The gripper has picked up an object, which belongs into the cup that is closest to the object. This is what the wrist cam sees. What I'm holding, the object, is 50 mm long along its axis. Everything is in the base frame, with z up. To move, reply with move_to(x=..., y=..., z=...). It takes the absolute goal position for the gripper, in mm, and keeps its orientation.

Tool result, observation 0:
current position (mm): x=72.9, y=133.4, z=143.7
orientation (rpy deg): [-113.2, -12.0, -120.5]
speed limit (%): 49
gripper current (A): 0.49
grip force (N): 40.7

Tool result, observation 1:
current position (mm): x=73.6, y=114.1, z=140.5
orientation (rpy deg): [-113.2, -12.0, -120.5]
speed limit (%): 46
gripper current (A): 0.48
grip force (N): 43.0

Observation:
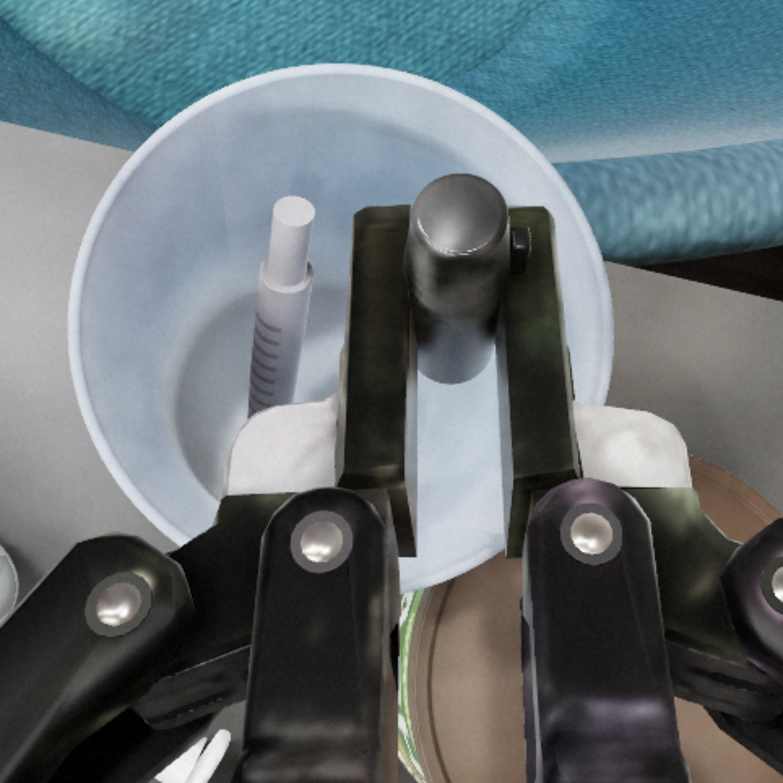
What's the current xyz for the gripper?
x=73.6, y=114.1, z=140.5
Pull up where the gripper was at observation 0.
x=72.9, y=133.4, z=143.7
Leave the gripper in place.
move_to(x=73.6, y=114.1, z=140.5)
